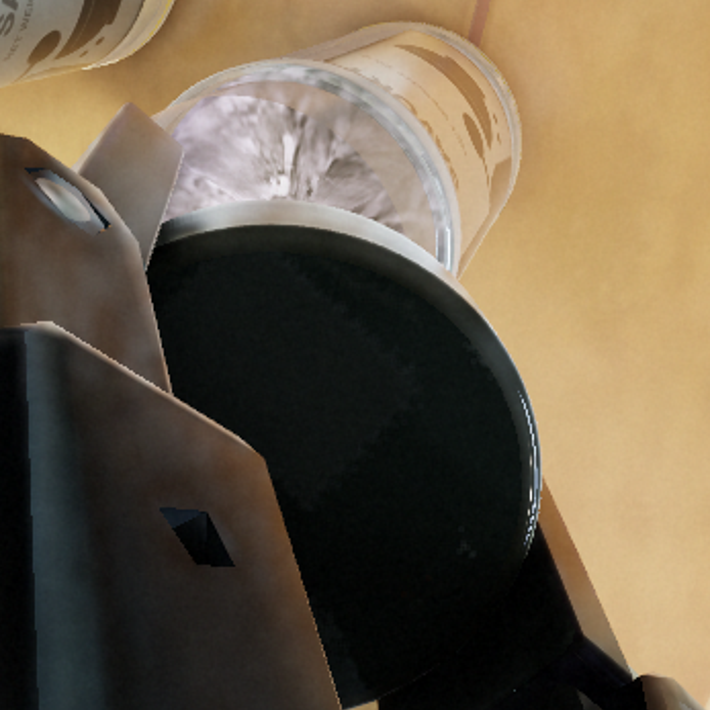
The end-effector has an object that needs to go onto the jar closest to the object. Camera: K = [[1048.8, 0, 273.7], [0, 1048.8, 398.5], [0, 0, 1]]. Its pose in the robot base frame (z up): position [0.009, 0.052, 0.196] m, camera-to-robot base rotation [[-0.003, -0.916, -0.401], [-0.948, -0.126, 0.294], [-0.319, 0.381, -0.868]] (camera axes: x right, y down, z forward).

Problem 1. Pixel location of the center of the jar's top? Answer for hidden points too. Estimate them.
(277, 246)
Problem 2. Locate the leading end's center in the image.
(270, 442)
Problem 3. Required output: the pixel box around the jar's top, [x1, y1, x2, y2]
[119, 65, 449, 406]
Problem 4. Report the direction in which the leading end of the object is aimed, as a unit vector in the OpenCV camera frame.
[-0.01, -0.35, 0.94]
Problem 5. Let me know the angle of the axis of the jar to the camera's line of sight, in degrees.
24°
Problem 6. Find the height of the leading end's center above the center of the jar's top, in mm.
37.7 mm
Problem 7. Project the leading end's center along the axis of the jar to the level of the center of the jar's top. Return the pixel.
(368, 315)
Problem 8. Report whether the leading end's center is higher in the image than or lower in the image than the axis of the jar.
lower
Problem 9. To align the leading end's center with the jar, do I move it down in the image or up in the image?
up
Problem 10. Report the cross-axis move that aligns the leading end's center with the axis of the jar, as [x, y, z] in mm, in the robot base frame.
[7.8, 12.0, 0.0]
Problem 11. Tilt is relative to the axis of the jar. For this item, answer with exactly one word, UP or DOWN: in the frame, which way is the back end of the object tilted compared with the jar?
UP
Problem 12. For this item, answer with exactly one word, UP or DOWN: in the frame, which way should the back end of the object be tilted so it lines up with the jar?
DOWN
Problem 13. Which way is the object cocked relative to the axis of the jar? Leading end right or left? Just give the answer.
left
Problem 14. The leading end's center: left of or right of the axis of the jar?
right
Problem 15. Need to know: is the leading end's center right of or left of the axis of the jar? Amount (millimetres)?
right, 12.0 mm
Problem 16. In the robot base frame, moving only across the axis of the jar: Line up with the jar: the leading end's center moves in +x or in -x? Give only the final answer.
+x
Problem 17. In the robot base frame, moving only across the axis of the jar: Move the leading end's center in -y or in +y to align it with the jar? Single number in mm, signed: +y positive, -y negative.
12.0
